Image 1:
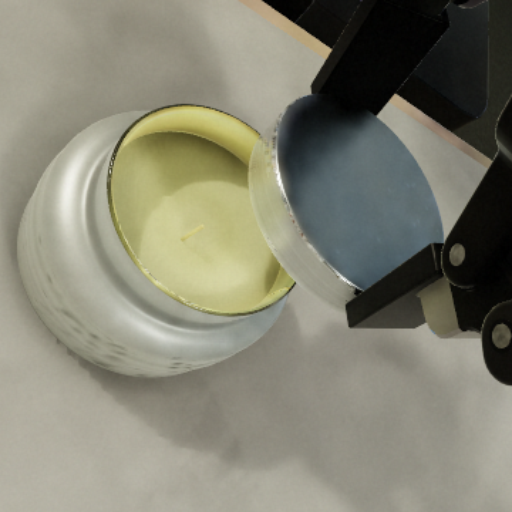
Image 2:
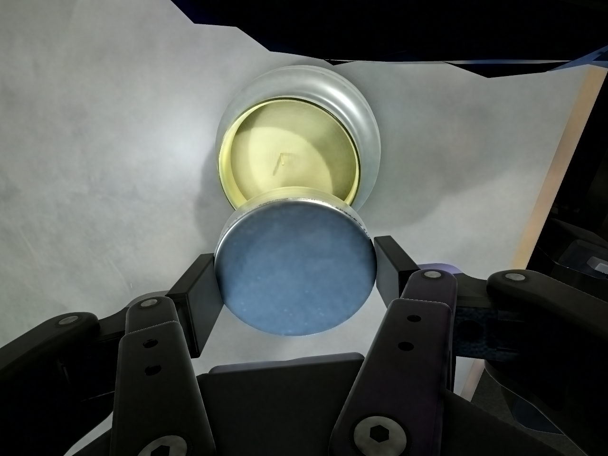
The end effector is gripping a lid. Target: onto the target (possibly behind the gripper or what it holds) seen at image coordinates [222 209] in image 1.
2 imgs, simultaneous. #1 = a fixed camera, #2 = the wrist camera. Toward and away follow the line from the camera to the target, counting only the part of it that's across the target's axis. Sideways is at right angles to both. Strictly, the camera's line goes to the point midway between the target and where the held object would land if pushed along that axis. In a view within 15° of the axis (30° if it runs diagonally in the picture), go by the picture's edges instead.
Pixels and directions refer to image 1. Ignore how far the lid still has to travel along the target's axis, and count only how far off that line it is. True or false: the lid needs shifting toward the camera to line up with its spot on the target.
True

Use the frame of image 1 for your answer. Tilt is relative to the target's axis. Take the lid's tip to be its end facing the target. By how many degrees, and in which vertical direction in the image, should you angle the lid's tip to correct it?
6° up

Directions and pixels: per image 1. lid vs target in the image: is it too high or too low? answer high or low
low

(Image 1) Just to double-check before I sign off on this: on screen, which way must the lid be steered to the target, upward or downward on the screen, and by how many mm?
Upward, 18.8 mm

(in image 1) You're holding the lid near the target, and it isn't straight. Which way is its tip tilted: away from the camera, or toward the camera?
toward

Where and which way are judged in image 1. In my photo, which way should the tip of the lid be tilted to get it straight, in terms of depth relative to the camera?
Away from the camera
